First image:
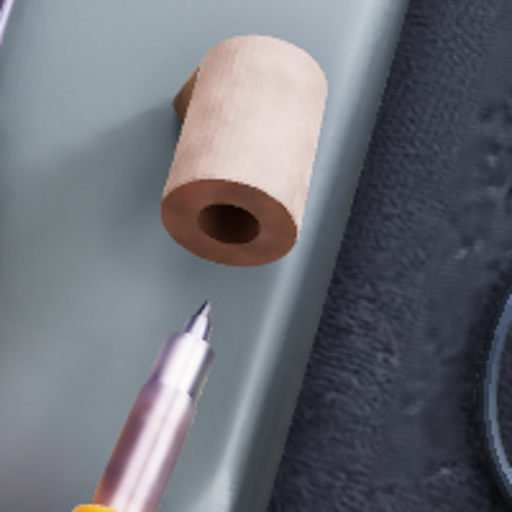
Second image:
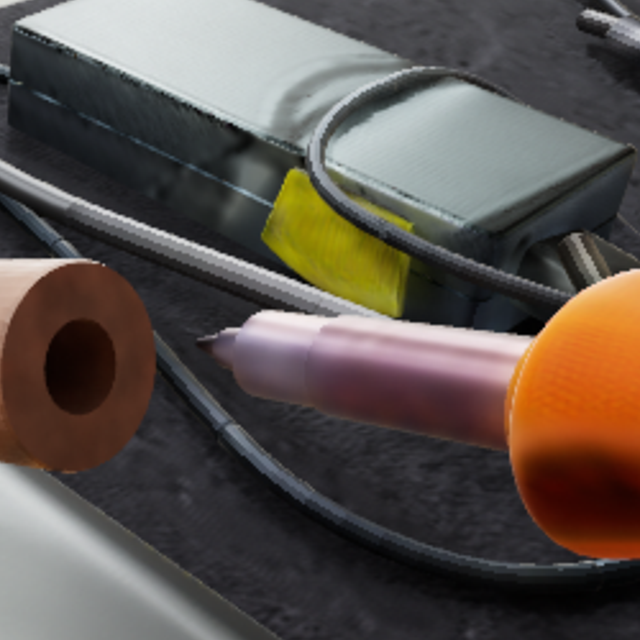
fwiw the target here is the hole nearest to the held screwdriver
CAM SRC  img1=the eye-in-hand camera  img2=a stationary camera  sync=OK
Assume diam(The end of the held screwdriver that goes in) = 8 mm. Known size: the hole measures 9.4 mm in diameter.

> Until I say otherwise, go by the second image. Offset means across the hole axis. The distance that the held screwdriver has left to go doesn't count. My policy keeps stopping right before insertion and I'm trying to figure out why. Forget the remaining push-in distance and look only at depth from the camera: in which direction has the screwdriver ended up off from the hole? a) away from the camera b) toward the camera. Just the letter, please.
b

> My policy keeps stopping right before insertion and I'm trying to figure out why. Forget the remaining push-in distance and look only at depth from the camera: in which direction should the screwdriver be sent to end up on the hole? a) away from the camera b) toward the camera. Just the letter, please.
a

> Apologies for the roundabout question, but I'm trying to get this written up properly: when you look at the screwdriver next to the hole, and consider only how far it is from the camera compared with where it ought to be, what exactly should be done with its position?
Move it farther from the camera

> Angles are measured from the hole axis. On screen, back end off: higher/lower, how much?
Lower, 5°

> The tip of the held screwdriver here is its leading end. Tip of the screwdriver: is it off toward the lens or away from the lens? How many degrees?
Away from the lens, 6°

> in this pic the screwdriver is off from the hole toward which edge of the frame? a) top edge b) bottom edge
a

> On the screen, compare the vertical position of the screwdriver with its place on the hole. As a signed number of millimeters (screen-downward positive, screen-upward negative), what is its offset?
-3 mm
